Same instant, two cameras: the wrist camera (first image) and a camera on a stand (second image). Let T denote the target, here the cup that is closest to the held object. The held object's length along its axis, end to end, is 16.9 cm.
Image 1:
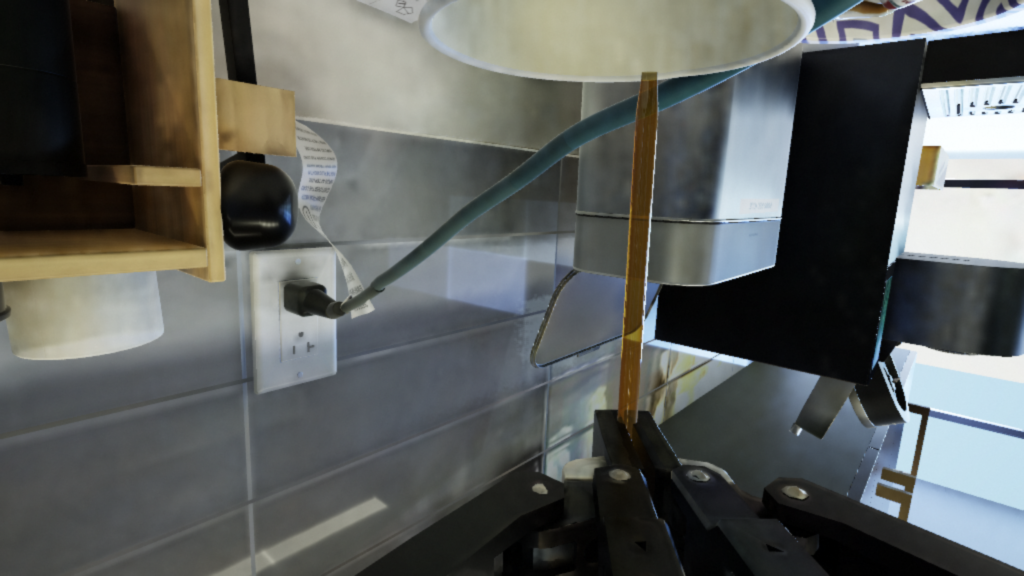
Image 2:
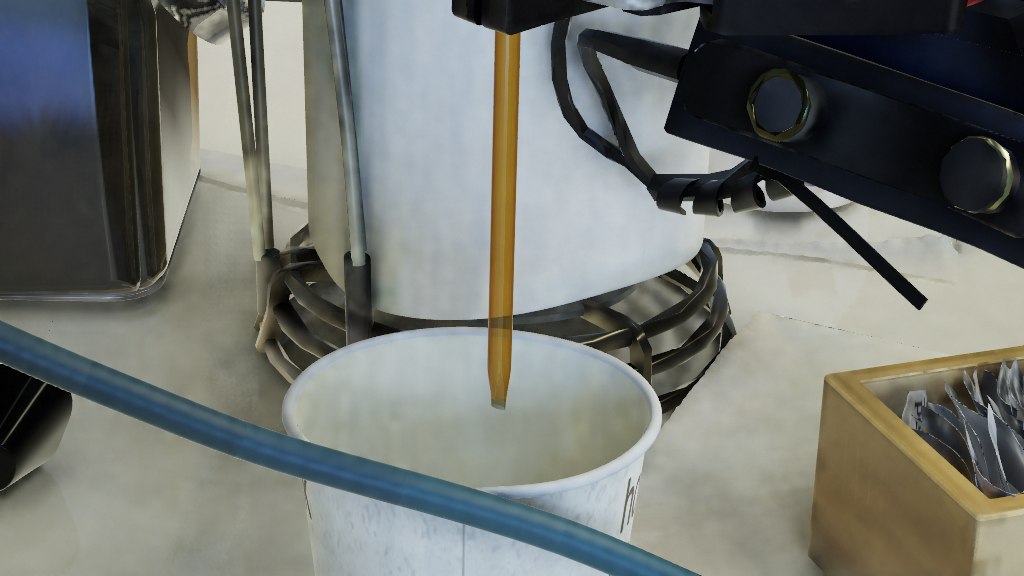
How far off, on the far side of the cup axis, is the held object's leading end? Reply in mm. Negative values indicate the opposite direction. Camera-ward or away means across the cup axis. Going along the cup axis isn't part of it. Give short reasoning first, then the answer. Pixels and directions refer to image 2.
Image 2: leading end at x=498, y=407, cup at x=472, y=404
Image 1: leading end at x=649, y=72, cup at x=604, y=44
Let g be the gap along the axis, d the offset away from image 2's camera, and s the offset to the right in image 2
s ≈ 6.1 mm
In image 2 it looks -0.6 mm out along the axis: 0.9 g + 0.44 d = -0.6
In image 1 it looks 6.4 mm out along the axis: 0.97 g - 0.2 d - 0.15 s = 6.4
Solving: g = 5.1 mm, d = -11.8 mm
Answer: -11.8

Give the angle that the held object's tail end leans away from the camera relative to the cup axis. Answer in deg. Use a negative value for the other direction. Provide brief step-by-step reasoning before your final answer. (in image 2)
If it were straight, the held object would be seen about 64° from end-on
It's seen about 62° from end-on
Its tail end leans 64 - 62 = 2° towards the camera, so its leading end points away from the camera
Answer: -2

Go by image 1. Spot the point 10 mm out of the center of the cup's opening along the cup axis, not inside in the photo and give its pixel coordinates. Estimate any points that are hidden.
x=601, y=87

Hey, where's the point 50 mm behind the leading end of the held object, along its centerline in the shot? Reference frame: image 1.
x=636, y=268

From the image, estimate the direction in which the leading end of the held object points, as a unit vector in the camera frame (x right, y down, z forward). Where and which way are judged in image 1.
[0.02, -0.98, -0.20]

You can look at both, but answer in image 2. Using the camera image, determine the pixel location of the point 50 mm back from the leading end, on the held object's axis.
x=503, y=208

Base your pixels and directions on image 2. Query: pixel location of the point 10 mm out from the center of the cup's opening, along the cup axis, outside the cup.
x=472, y=365

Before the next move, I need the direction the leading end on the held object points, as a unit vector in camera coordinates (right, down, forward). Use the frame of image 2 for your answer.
[-0.02, 0.90, 0.43]

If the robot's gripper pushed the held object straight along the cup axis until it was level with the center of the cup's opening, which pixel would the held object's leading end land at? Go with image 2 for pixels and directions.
x=497, y=427

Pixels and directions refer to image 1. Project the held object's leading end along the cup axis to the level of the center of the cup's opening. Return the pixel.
x=651, y=50

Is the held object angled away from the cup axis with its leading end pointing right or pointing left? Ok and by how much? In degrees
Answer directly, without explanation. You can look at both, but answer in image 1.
left, 1 degree
